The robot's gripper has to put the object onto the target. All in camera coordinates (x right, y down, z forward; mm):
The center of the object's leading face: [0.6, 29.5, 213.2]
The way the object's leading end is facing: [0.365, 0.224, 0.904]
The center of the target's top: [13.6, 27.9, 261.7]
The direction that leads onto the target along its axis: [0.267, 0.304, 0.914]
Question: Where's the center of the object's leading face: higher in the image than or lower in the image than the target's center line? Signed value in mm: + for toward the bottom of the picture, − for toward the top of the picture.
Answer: 16.8

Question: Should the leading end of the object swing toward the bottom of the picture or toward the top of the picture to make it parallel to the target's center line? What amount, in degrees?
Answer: down, 4°

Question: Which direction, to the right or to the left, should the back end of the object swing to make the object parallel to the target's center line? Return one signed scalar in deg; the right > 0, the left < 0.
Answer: 6
